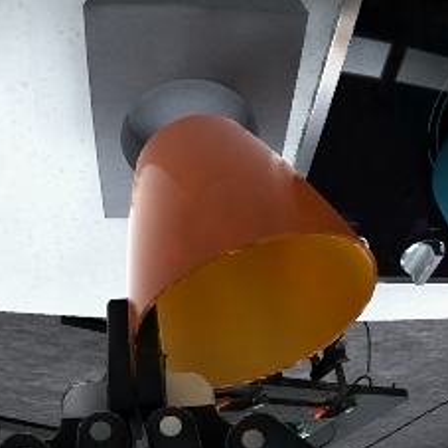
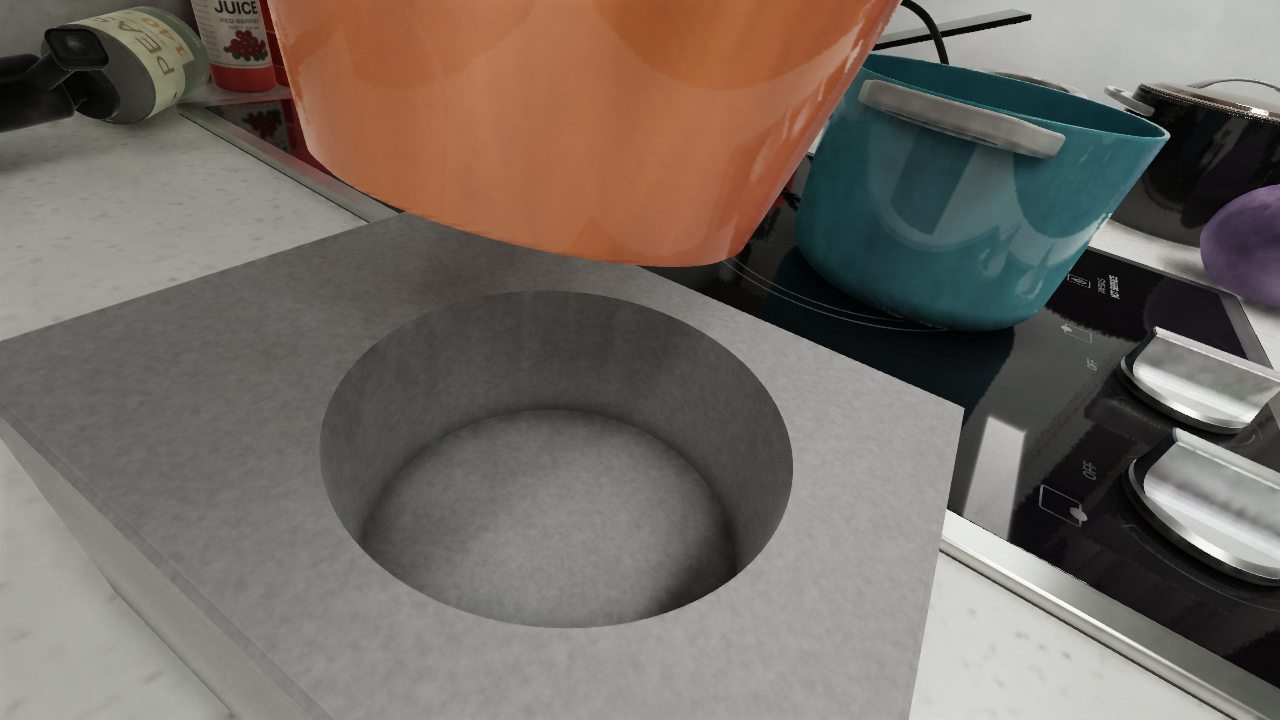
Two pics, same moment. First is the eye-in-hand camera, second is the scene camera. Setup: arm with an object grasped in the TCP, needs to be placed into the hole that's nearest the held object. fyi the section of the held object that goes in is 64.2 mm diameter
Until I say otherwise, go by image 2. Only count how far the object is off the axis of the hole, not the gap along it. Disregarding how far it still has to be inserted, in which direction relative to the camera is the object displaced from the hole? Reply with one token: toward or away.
away

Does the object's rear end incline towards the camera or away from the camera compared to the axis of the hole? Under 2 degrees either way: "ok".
away

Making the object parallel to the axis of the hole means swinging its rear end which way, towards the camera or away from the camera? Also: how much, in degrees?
10.6 degrees towards

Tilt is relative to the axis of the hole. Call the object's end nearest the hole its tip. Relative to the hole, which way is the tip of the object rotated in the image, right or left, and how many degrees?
Left, 6.7 degrees

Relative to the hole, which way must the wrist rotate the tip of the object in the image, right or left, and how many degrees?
Right, 6.7 degrees

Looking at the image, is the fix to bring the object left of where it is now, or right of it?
The fix is to bring it right.

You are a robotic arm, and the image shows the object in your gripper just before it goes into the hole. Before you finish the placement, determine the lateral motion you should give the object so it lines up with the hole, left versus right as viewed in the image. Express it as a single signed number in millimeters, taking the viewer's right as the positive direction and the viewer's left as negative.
+6.2 mm
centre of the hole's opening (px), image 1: x=190, y=141
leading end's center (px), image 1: x=195, y=165
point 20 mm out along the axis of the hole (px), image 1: x=191, y=167
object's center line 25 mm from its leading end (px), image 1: x=212, y=205
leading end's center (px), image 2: x=544, y=192
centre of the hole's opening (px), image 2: x=572, y=407
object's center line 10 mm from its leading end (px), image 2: x=560, y=105
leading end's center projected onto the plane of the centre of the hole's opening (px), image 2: x=533, y=377
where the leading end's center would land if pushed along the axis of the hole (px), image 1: x=193, y=125
